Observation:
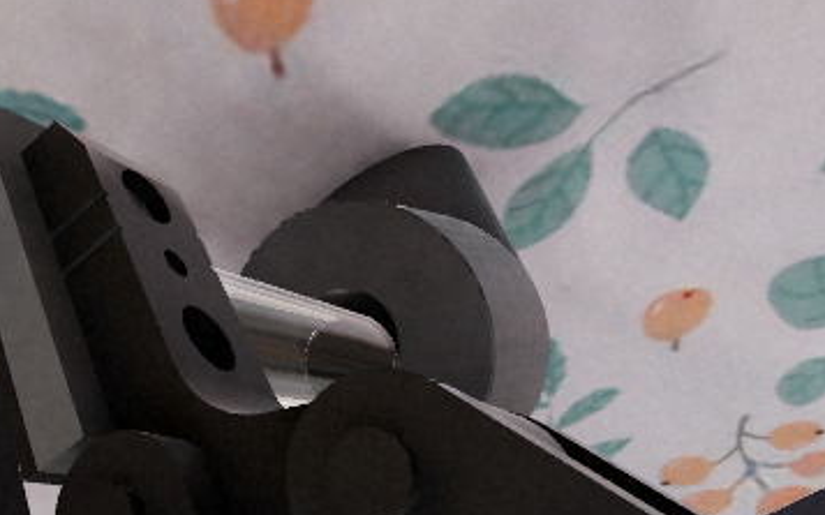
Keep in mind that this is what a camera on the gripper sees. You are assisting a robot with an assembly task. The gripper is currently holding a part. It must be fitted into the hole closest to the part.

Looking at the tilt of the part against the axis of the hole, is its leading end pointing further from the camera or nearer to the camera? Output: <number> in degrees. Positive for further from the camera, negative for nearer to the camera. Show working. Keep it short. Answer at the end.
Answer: If it were straight, the part would be seen about 26° from end-on
It's seen about 25° from end-on
Its tail end leans 26 - 25 = 1° nearer to the camera, so its leading end points further from the camera
So: +1

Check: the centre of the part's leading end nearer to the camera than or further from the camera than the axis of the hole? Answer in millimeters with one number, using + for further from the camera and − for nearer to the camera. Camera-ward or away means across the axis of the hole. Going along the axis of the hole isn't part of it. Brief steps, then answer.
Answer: Leading end at [349, 365], hole at [346, 343]
Gap along the axis ≈ 8.5 mm
Pushed straight in, it lands at [368, 363]
Its miss has a component of 18.6 px nearer to the camera
Scale that way ≈ 4.68 px/mm
Offset = 18.6 / 4.68 = 4.0 mm
So: -4.0

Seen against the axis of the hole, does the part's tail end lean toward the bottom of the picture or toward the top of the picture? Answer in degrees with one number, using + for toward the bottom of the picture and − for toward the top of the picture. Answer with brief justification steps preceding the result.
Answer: Leading end at [349, 365]
30 mm back along its center line: [270, 349]
If it were straight, that would be at [266, 375]
The difference has a component of 25.8 px toward the top of the picture
At about 6.32 px/mm, that's 25.8 / 6.32 = 4.1 mm
Its tail end leans asin(4.1 / 30) = 8° that way, so its leading end points toward the bottom of the picture
So: -8

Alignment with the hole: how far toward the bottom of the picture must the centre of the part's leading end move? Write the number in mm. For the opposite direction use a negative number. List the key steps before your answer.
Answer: Leading end at [349, 365], hole at [346, 343]
Gap along the axis ≈ 8.5 mm
Pushed straight in, it lands at [368, 363]
Its miss has a component of 22.2 px toward the bottom of the picture
Scale that way ≈ 5.19 px/mm
Offset = 22.2 / 5.19 = 4.3 mm
So: -4.3
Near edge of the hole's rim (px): [398, 337]
